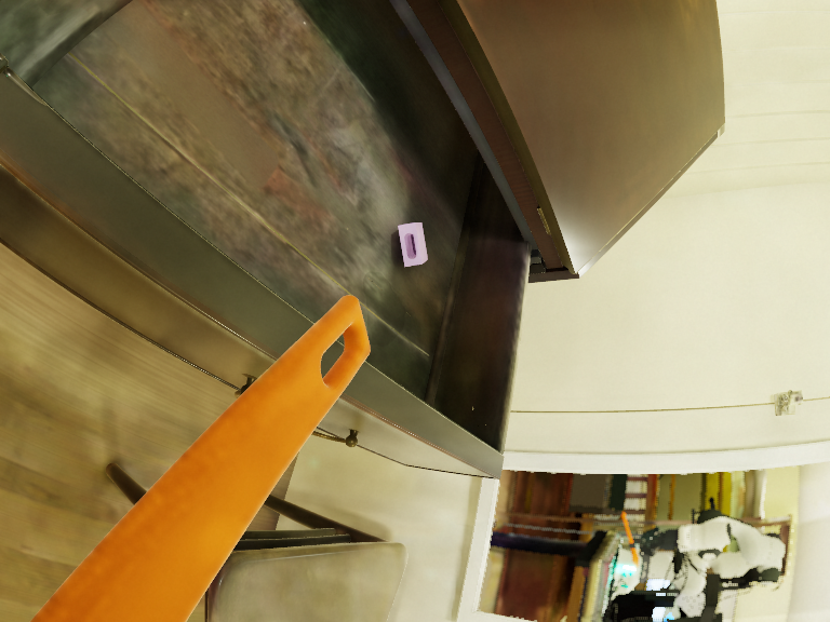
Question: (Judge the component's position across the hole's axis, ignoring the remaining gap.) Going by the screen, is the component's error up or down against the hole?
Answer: The error is down on the screen.

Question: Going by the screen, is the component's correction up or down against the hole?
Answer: The correction is up on the screen.

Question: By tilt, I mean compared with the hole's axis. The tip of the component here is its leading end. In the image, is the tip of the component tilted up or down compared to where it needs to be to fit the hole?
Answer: up

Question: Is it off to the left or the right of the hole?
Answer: right

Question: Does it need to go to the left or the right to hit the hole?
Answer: left

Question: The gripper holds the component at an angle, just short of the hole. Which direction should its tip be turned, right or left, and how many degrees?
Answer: Left, 4 degrees
